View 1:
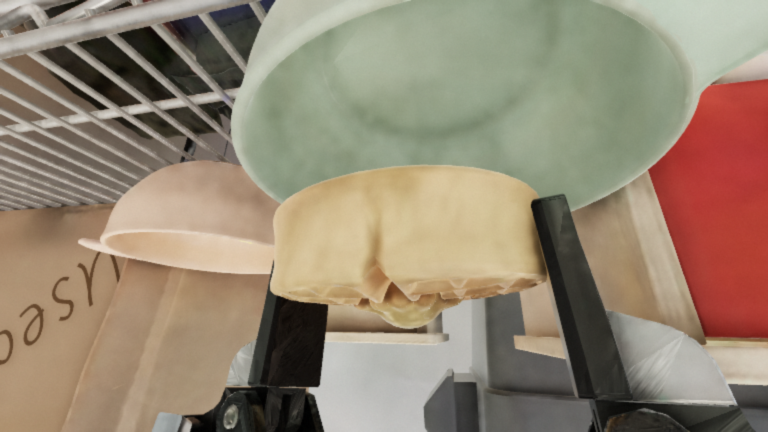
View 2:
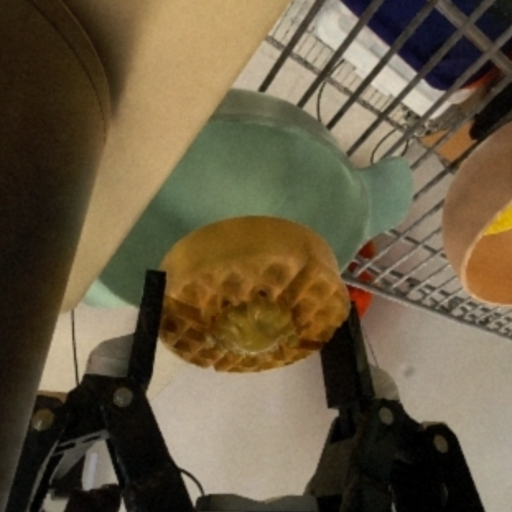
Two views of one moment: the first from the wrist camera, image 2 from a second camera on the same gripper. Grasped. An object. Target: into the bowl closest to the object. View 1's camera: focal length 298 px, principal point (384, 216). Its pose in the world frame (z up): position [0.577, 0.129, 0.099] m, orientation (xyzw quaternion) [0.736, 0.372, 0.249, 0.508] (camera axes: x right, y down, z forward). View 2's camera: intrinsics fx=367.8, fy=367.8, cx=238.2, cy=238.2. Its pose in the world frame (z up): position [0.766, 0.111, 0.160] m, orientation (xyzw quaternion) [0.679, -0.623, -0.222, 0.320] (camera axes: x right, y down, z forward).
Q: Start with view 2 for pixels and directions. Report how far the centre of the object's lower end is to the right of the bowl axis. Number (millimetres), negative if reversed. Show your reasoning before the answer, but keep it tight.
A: Leading end at (247, 281), bowl at (227, 248)
Gap along the axis ≈ 12.5 mm
Pushed straight in, it lands at (244, 258)
Its miss has a component of 15.8 px to the right
Scale that way ≈ 2.33 px/mm
Offset = 15.8 / 2.33 = 6.8 mm
So: 6.8

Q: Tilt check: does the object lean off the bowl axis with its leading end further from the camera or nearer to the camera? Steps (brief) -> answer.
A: Leading end at (247, 281)
30 mm back along its center line: (257, 345)
If it were straight, that would be at (257, 348)
The difference has a component of 2.8 px nearer to the camera
At about 1.37 px/mm, that's 2.8 / 1.37 = 2.0 mm
Its tail end leans asin(2.0 / 30) = 4° that way, so its leading end points further from the camera
So: further

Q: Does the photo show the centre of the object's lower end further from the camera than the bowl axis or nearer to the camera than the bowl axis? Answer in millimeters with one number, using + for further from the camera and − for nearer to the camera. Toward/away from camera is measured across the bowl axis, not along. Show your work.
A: View 2: leading end at (247, 281), bowl at (227, 248)
View 1: leading end at (403, 218), bowl at (436, 181)
Let g be the gap along the axis, d the offset away from view 2's camera, and s the offset to the right in view 2
s ≈ 6.7 mm
In view 2 it looks 14.6 mm out along the axis: 0.73 g + 0.68 d - 0.02 s = 14.6
In view 1 it looks 10.1 mm out along the axis: 0.89 g - 0.36 d + 0.28 s = 10.1
Solving: g = 12.6 mm, d = 8.2 mm
So: 8.2
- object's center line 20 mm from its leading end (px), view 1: (407, 285)
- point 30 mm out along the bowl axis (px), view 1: (441, 276)
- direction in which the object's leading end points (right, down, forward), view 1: [-0.04, -0.95, 0.32]
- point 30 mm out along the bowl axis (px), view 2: (233, 308)
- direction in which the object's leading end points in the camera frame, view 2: [-0.09, -0.66, 0.75]
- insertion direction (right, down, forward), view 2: [-0.10, -0.71, 0.70]
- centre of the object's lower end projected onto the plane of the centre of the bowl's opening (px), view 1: (402, 181)
